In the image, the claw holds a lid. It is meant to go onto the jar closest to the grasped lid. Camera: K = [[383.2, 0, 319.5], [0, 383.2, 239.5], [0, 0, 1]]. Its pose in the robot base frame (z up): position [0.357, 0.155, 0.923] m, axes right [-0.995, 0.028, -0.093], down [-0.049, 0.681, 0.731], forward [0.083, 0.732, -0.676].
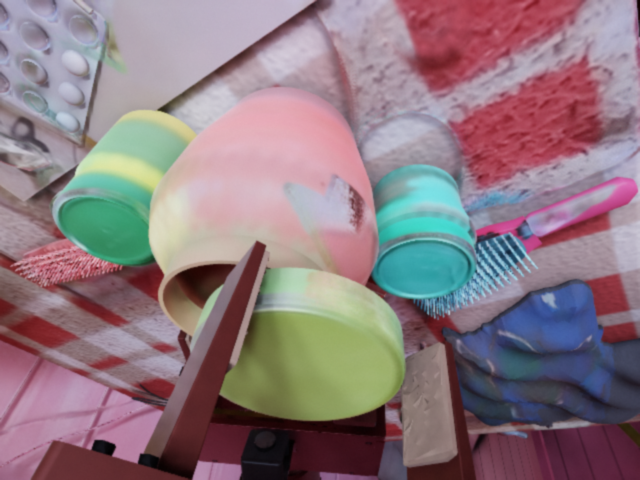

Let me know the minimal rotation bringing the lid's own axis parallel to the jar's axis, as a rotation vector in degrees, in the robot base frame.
[-6, 1, 0]

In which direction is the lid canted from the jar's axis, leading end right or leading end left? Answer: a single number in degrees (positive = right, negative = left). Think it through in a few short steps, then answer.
Leading end at [301, 338]
10 mm back along its center line: [298, 359]
If it were straight, that would be at [297, 361]
The difference has a component of 0.2 px left
At about 2.47 px/mm, that's 0.2 / 2.47 = 0.1 mm
Its tail end leans asin(0.1 / 10) = 1° that way, so its leading end points right
So: 1

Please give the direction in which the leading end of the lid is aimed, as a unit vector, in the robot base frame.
[0.02, 0.11, -0.99]

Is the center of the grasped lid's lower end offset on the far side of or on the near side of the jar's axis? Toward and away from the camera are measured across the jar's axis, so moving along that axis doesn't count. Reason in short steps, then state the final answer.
Leading end at [301, 338], jar at [246, 316]
Gap along the axis ≈ 10.0 mm
Pushed straight on, it lands at [303, 318]
Its miss has a component of 8.7 px to the near side
Scale that way ≈ 1.16 px/mm
Offset = 8.7 / 1.16 = 7.5 mm
So: near side

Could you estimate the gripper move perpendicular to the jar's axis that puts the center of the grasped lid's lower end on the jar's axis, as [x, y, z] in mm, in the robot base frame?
[26.1, 1.9, 0.0]

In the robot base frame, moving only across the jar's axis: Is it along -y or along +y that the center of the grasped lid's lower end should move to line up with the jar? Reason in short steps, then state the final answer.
Move right ≈ -25.1 mm, along [-0.98, 0.21, 0.00]
Move to the far side ≈ 7.5 mm, along [0.21, 0.98, 0.00]
y: -25.1 × 0.21 + 7.5 × 0.98 = 2.1 mm
So: +y

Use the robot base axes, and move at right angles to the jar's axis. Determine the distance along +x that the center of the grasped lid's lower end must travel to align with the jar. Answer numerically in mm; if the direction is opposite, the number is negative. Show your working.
Move right ≈ -25.1 mm, along [-0.98, 0.21, 0.00]
Move to the far side ≈ 7.5 mm, along [0.21, 0.98, 0.00]
x: -25.1 × -0.98 + 7.5 × 0.21 = 26.2 mm
So: 26.2

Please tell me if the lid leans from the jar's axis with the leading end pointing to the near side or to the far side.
far side

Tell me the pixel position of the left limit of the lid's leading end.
[201, 320]

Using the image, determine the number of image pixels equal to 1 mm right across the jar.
2.2

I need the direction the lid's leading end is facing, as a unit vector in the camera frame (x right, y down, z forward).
[0.08, -0.65, 0.76]

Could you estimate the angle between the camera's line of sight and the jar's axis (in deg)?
60

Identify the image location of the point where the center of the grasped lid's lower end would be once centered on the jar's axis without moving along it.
[241, 336]

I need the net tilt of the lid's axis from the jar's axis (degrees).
7
